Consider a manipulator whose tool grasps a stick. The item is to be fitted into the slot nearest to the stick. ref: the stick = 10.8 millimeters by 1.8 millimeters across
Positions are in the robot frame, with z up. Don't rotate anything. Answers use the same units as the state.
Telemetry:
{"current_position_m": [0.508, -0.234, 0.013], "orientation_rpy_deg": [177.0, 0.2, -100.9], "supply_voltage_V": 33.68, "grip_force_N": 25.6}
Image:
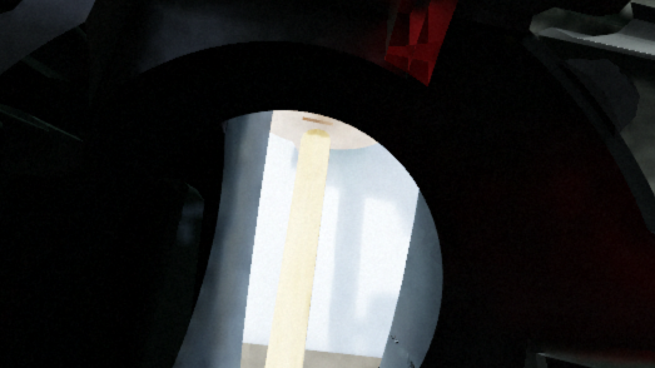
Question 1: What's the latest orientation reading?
[177.0, 0.2, -100.9]
